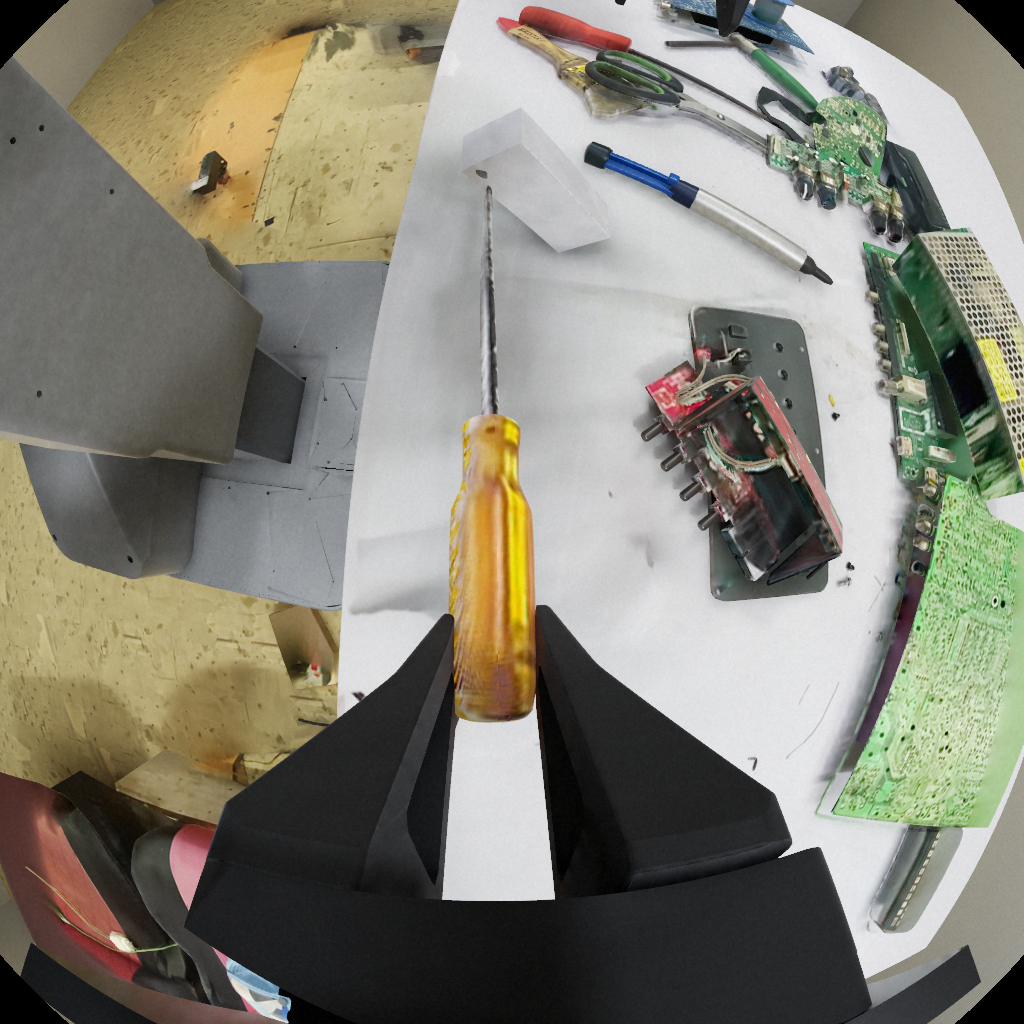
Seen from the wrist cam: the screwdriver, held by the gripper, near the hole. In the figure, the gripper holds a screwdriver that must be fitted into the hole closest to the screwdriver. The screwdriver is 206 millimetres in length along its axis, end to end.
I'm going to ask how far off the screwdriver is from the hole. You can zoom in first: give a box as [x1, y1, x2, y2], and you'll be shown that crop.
[460, 150, 560, 250]
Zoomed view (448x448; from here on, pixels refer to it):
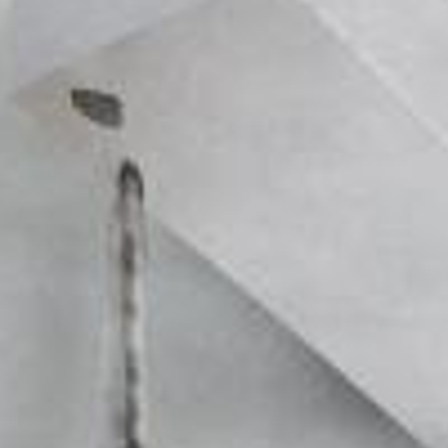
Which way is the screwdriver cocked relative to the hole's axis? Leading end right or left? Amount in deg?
0 degrees
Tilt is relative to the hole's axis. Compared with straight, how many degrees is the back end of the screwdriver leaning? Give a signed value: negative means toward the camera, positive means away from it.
-17°
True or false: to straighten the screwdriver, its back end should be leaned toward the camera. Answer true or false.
false
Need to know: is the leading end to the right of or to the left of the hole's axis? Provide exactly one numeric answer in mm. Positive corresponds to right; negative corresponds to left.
+3.3
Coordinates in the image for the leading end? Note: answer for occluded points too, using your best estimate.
[130, 165]
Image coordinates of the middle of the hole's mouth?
[100, 106]
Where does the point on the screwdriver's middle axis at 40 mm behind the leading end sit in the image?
[125, 394]
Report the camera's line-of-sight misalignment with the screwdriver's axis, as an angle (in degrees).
32 degrees
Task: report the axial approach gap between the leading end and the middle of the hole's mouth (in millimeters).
8.7 mm
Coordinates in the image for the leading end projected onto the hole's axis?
[97, 166]
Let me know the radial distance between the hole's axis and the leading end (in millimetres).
3.3 mm
